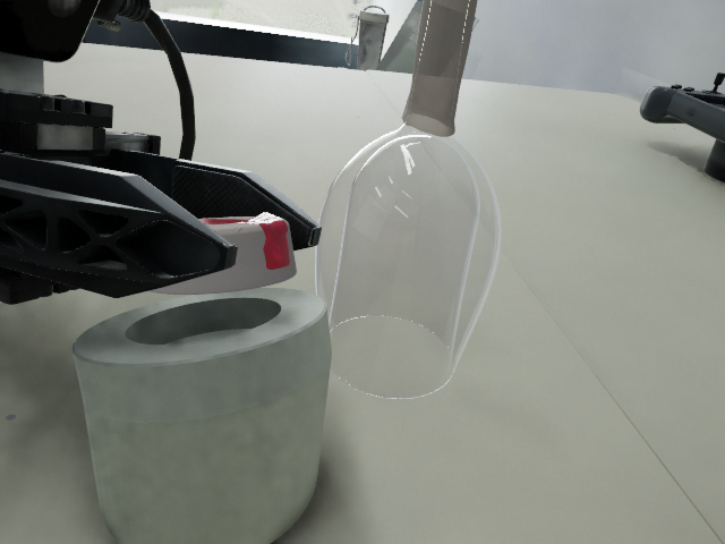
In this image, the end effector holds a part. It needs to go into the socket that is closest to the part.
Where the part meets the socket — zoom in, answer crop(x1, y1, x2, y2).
crop(50, 150, 390, 490)
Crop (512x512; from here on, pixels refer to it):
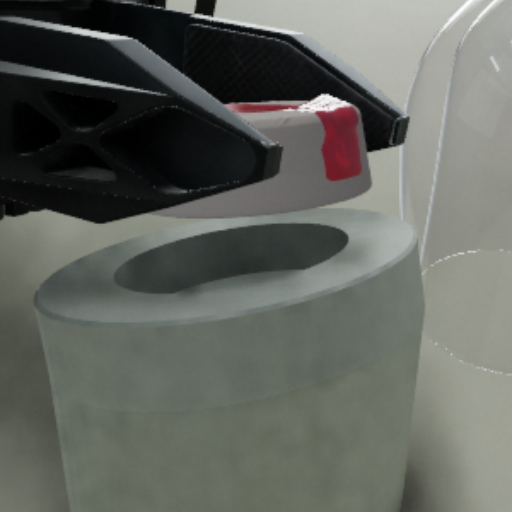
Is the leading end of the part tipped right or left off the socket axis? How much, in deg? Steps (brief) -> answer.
Leading end at [257, 193]
10 mm back along its center line: [252, 137]
If it were straight, that would be at [249, 137]
The difference has a component of 3.5 px right
At about 5.91 px/mm, that's 3.5 / 5.91 = 0.6 mm
Its tail end leans asin(0.6 / 10) = 3° that way, so its leading end points left
Final answer: Left, 3°
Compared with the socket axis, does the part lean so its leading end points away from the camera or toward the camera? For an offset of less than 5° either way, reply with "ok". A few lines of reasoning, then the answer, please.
If it were straight, the part would be seen about 79° from end-on
It's seen about 80° from end-on
Its tail end leans 80 - 79 = 1° away from the camera, so its leading end points toward the camera
Final answer: ok
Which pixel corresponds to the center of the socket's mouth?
[234, 254]
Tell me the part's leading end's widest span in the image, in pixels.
235 px
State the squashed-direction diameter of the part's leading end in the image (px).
40 px
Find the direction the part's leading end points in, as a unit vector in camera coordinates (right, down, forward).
[0.04, 0.98, 0.18]
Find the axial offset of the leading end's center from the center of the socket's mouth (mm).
10.8 mm
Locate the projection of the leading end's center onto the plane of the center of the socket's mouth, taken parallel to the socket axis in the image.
[266, 252]
